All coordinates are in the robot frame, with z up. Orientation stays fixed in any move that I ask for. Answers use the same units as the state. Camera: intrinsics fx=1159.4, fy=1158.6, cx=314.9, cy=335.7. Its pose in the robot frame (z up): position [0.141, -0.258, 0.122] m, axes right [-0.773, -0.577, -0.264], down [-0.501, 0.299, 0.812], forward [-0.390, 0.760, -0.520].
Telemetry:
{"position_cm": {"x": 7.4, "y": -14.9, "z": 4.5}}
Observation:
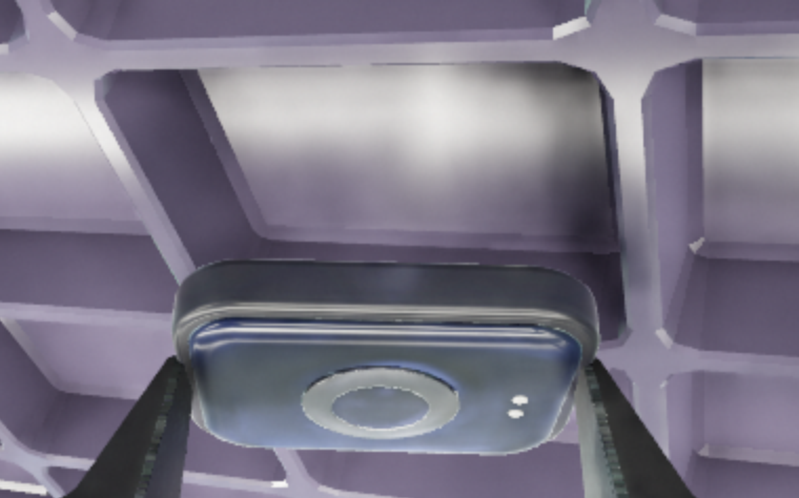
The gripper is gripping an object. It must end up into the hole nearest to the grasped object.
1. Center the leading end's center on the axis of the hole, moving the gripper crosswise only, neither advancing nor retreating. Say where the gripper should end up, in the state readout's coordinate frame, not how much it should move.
{"x": 7.9, "y": -14.6, "z": 4.5}
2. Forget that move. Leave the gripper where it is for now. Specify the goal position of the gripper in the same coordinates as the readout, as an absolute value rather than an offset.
{"x": 7.4, "y": -14.9, "z": 4.5}
